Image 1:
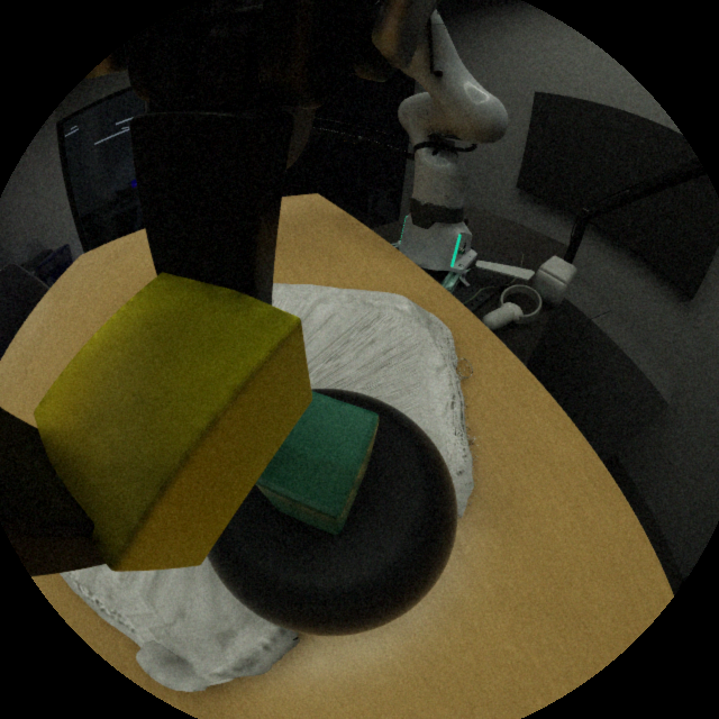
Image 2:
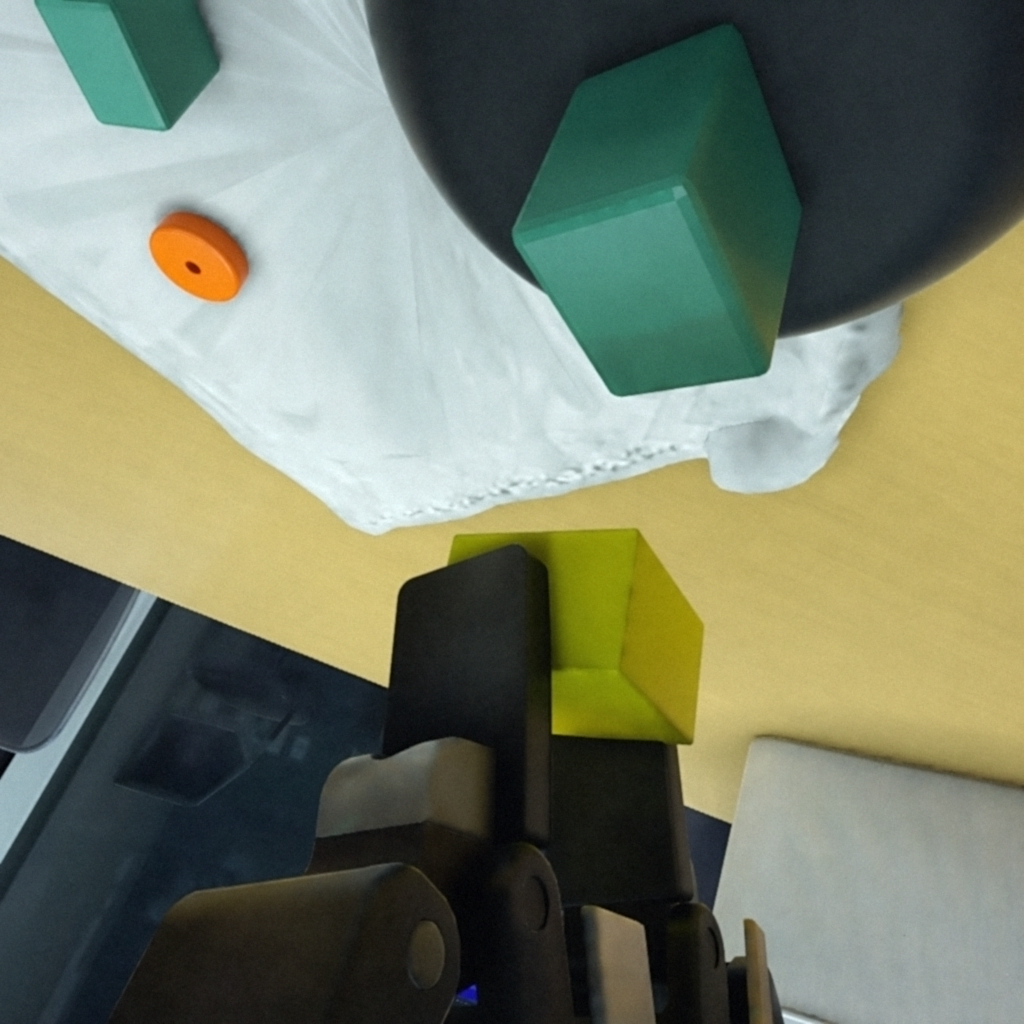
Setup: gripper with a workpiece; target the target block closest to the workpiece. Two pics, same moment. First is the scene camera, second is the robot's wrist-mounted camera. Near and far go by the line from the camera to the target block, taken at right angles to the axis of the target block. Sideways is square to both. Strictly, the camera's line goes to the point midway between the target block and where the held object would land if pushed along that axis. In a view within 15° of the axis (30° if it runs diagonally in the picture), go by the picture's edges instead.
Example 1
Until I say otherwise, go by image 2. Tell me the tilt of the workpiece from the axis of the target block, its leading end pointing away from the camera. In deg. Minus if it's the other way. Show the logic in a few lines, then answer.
If it were straight, the workpiece would be seen about 63° from end-on
It's seen about 68° from end-on
Its tail end leans 68 - 63 = 5° away from the camera, so its leading end points toward the camera
=> -5

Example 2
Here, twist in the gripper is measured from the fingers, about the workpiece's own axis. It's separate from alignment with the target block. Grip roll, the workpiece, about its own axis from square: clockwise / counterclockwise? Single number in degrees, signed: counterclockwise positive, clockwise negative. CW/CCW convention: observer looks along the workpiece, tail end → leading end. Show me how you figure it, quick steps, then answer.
Across its leading end, its midline runs from [504, 580] to [675, 580]
Square in the fingers, that would run from [510, 585] to [671, 574]
So it's rolled about 8° clockwise
=> -8

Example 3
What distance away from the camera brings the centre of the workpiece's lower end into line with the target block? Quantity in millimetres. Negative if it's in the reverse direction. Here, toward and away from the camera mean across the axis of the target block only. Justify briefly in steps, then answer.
Image 2: leading end at [585, 580], target block at [641, 311]
Image 1: leading end at [195, 435], target block at [317, 444]
Let g be the gap along the axis, d the offset away from image 2's camera, and s the offset to the right in image 2
s ≈ 4.0 mm
In image 2 it looks 41.8 mm out along the axis: 0.71 g + 0.7 d - 0.01 s = 41.8
In image 1 it looks -21.9 mm across the axis (right is positive): -0.93 d + 0.37 s = -21.9
Solving: g = 34.1 mm, d = 25.1 mm
=> -25.1

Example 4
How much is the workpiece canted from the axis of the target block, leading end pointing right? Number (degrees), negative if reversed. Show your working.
Leading end at [585, 580]
20 mm back along its center line: [565, 704]
If it were straight, that would be at [550, 697]
The difference has a component of 16.7 px right
At about 6.85 px/mm, that's 16.7 / 6.85 = 2.4 mm
Its tail end leans asin(2.4 / 20) = 7° that way, so its leading end points left
=> -7

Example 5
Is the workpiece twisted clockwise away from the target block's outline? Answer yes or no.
Yes

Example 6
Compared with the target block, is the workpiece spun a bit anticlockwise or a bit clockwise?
clockwise
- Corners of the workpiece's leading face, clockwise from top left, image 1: [207, 337], [314, 399], [200, 567], [106, 459]
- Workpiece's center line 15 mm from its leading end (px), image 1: [151, 393]
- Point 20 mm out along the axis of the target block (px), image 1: [312, 407]
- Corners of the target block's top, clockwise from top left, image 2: [505, 237], [683, 185], [770, 380], [611, 402]
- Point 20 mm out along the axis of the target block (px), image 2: [609, 410]
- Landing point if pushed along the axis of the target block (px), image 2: [634, 416]
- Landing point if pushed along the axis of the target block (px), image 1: [247, 492]

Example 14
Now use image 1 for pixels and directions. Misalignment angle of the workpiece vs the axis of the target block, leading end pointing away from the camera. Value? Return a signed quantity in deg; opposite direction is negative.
7

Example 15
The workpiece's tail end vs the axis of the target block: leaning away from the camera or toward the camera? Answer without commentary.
Toward
